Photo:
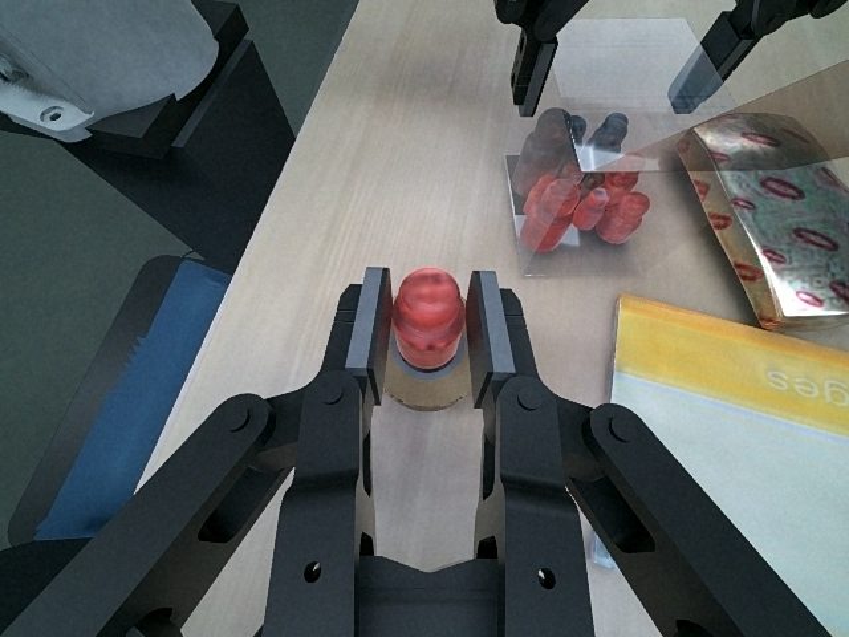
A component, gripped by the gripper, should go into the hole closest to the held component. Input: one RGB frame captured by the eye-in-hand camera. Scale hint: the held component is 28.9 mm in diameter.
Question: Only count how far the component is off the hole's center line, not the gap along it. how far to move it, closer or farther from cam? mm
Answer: farther, 1.7 mm
